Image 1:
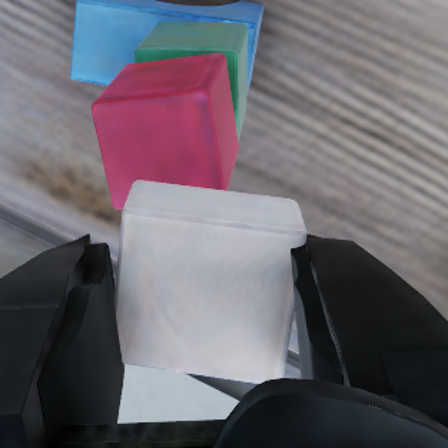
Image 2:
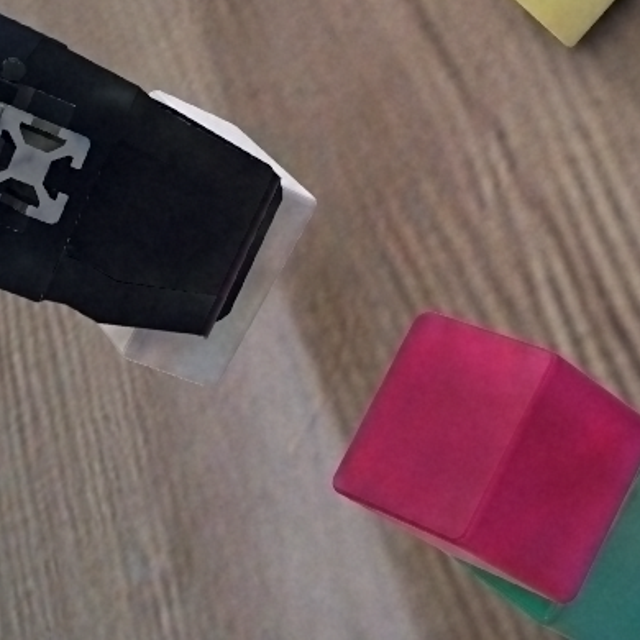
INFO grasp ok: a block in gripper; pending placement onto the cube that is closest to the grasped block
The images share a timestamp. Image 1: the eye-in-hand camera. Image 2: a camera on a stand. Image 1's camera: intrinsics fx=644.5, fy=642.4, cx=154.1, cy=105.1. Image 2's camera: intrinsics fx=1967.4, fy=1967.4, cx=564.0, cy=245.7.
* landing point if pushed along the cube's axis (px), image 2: (385, 350)
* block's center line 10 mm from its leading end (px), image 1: (204, 285)
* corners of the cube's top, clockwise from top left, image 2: (417, 302), (554, 351), (457, 548), (324, 485)
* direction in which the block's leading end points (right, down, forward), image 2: [0.72, 0.33, 0.61]
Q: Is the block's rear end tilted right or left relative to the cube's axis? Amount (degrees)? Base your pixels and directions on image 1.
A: right, 4°
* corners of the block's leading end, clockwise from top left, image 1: (133, 177), (298, 197), (276, 338), (120, 316)
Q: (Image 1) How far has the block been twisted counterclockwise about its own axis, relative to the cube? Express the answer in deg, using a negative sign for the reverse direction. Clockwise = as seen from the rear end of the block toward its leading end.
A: -15
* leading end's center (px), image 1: (205, 259)
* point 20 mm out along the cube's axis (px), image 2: (347, 367)
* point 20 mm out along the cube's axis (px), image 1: (136, 195)
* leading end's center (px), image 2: (228, 254)
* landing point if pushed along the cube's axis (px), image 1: (228, 175)
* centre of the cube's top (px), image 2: (436, 420)
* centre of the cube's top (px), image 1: (157, 154)
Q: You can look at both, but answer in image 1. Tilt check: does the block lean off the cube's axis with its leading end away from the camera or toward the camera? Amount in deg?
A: away, 11°
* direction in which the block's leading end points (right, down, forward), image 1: [0.10, -0.22, 0.97]
